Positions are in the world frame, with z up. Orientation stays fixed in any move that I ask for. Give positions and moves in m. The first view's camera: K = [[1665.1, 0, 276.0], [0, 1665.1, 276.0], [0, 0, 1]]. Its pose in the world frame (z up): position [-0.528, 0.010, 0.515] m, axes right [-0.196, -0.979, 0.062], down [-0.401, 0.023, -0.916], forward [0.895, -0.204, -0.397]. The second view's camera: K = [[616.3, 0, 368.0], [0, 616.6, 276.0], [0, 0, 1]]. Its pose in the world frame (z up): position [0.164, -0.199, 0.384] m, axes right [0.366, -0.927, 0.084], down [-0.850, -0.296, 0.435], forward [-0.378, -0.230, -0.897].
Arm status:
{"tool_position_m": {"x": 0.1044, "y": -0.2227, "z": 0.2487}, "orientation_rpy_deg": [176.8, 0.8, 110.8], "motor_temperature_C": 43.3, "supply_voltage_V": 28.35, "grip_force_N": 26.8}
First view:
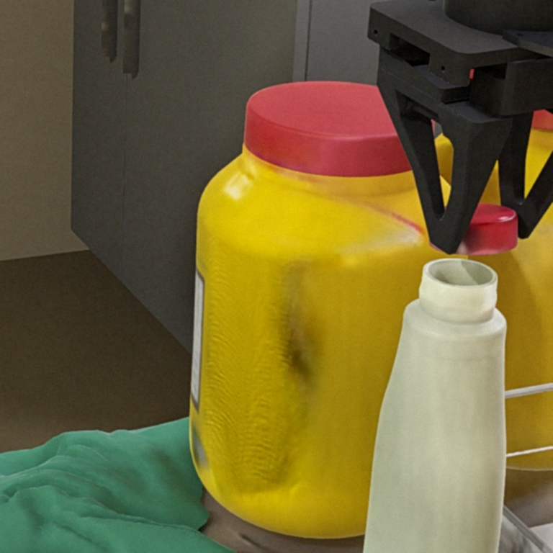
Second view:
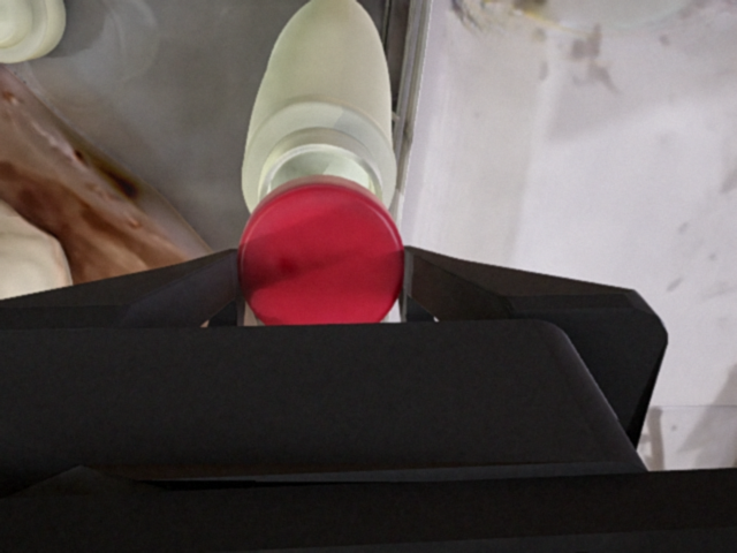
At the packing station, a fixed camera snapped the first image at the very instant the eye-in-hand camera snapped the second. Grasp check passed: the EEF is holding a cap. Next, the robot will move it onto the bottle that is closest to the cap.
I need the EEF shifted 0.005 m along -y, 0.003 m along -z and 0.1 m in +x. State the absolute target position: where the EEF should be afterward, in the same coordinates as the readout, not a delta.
{"x": 0.2044, "y": -0.2277, "z": 0.2457}
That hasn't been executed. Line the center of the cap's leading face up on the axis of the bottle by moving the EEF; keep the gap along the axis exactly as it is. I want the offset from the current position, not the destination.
{"x": 0.0061, "y": 0.0021, "z": 0.0000}
